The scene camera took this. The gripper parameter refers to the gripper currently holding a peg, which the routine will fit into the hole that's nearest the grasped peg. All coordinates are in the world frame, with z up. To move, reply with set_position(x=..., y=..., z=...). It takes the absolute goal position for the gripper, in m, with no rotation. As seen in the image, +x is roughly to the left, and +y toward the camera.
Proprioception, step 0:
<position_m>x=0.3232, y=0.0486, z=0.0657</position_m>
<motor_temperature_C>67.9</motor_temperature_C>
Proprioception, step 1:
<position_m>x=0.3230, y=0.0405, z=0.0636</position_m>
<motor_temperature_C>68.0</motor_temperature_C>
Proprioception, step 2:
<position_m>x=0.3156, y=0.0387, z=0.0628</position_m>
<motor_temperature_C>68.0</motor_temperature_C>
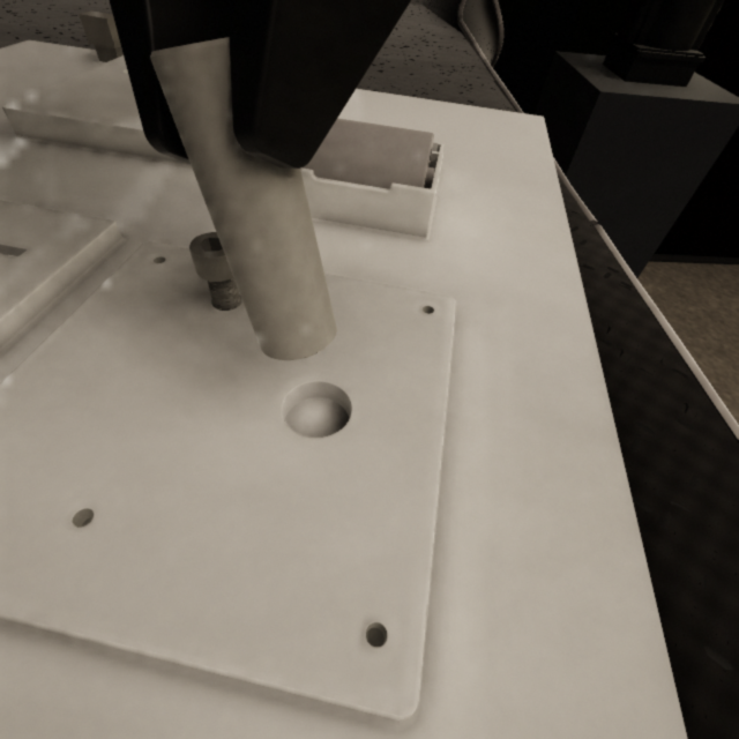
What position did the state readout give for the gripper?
x=0.3156, y=0.0387, z=0.0628

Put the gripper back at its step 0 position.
set_position(x=0.3232, y=0.0486, z=0.0657)

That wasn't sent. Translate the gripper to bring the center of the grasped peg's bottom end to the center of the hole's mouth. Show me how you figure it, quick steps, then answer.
Now at x=0.3156, y=0.0387, z=0.0628
Move by x=-0.0032, y=0.0001, z=-0.0242
x: 0.3156 - 0.0032 = 0.3124
y: 0.0387 + 0.0001 = 0.0388
z: 0.0628 - 0.0242 = 0.0386
Answer: set_position(x=0.3124, y=0.0388, z=0.0386)

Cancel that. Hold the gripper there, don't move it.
set_position(x=0.3156, y=0.0387, z=0.0628)
